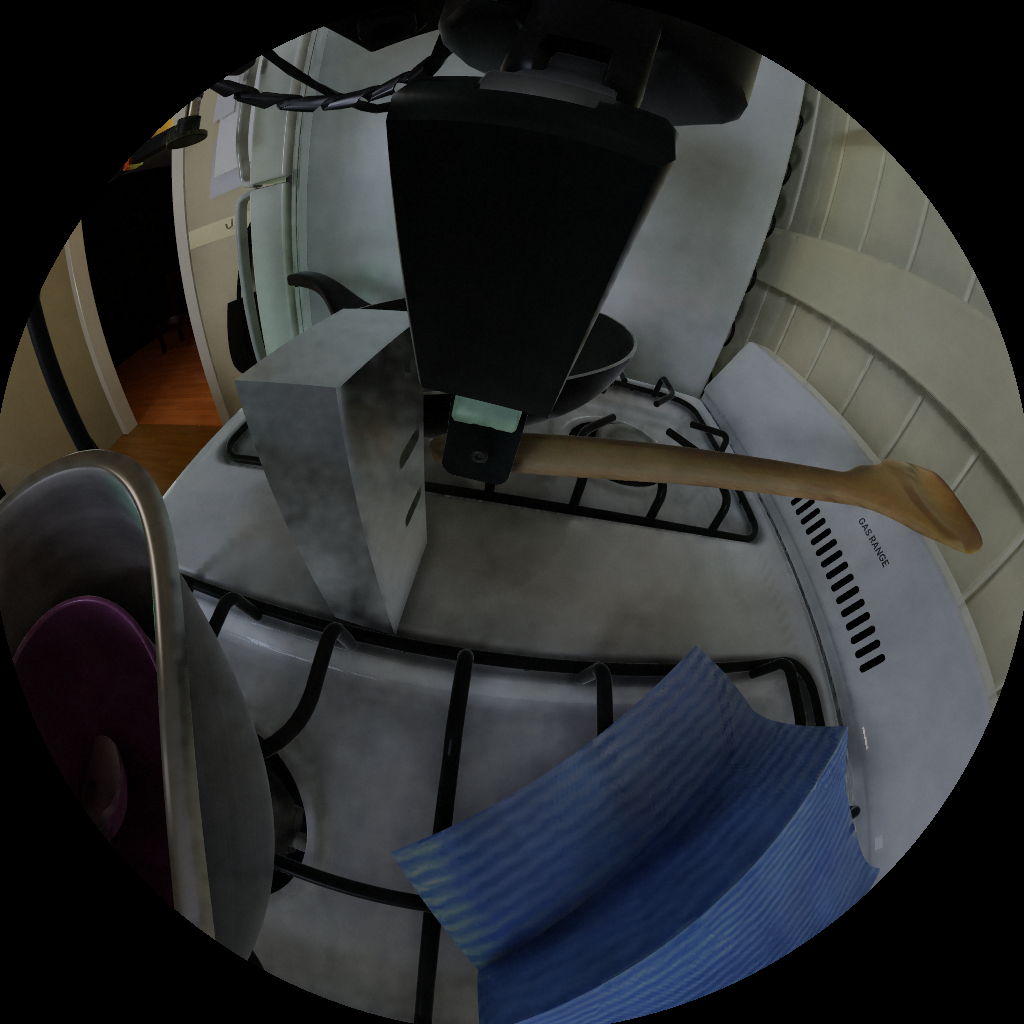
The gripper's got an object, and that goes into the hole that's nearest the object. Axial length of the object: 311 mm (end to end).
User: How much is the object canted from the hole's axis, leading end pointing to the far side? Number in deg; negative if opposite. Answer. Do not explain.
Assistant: +7
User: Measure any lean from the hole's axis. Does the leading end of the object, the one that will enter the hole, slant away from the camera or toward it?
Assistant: away
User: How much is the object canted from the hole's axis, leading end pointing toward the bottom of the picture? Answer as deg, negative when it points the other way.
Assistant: +8
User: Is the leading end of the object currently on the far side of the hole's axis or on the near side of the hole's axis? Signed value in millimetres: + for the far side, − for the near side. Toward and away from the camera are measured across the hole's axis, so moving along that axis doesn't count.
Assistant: -1.2
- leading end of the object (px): (431, 447)
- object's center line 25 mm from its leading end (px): (497, 450)
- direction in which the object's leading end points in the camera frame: [-0.99, -0.07, 0.12]
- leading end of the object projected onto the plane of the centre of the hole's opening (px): (409, 443)
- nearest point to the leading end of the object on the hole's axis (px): (431, 451)
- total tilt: 11°
